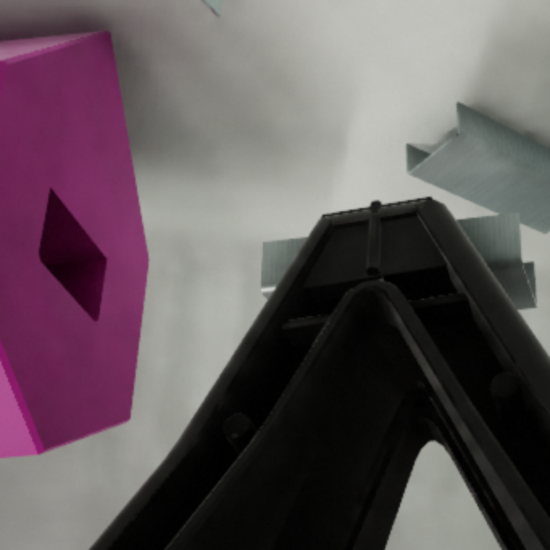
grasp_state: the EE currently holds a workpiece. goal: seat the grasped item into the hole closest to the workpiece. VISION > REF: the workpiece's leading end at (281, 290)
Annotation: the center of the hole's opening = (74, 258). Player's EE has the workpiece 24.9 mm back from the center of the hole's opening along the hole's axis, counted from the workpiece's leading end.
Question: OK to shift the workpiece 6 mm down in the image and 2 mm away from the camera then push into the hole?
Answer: No. That move goes the wrong way. Tilt the workpiece's tail end 5° away from the camera, pivoting on its leading end. Twist it 5° clockwise, as seen from its tail end. Move the workpiece 6 mm up in the image and 2 mm away from the camera. Then push it straight in.

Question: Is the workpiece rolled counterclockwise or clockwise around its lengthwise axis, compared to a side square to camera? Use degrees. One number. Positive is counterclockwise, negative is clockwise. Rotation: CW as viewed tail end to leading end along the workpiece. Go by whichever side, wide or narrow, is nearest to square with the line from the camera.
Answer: -26

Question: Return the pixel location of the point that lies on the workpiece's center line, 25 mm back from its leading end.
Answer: (494, 266)

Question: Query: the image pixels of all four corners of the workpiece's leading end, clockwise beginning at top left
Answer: (262, 242), (300, 288), (299, 335), (260, 291)

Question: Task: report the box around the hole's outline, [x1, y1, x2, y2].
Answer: [37, 186, 107, 325]

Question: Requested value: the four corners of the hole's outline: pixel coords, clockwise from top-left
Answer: (50, 186), (107, 259), (97, 325), (37, 258)

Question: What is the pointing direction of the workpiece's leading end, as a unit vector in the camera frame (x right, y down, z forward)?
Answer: [-0.99, 0.11, 0.12]

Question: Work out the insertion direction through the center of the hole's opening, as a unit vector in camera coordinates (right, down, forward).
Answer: [-1.00, 0.09, 0.04]

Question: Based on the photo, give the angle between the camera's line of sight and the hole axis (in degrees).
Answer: 66°

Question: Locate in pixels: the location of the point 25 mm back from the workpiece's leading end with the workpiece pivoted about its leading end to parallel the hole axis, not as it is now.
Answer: (496, 271)

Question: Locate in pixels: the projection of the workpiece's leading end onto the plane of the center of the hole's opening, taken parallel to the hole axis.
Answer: (71, 309)

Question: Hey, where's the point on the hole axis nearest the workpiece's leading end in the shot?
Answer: (281, 239)
